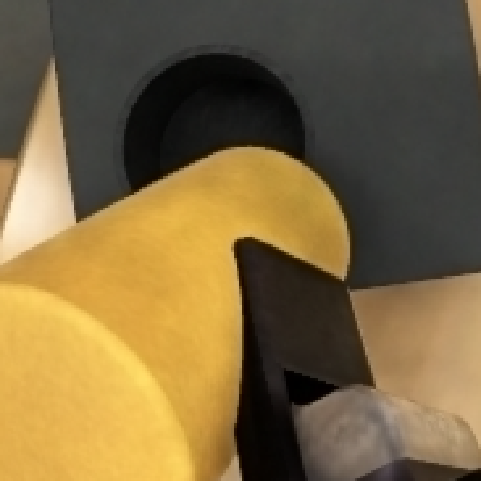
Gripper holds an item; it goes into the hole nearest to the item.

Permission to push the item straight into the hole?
Not yet. Tilt the item's tail end 11° right and 15° up in the image, pivoting on its leading end. Shift the item 10.4 mm left and 19.9 mm up in the image. Then guide it straight in.
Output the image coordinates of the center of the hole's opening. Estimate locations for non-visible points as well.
[211, 144]
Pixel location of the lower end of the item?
[255, 241]
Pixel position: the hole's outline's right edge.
[305, 142]
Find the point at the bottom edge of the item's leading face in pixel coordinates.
[264, 330]
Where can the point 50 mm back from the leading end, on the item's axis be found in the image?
[135, 352]
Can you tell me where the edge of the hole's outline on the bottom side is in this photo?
[211, 238]
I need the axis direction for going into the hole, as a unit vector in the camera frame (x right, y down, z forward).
[0.05, -0.14, 0.99]
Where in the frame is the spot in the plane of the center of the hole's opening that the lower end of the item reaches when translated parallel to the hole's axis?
[261, 239]
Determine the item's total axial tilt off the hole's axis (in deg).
18°
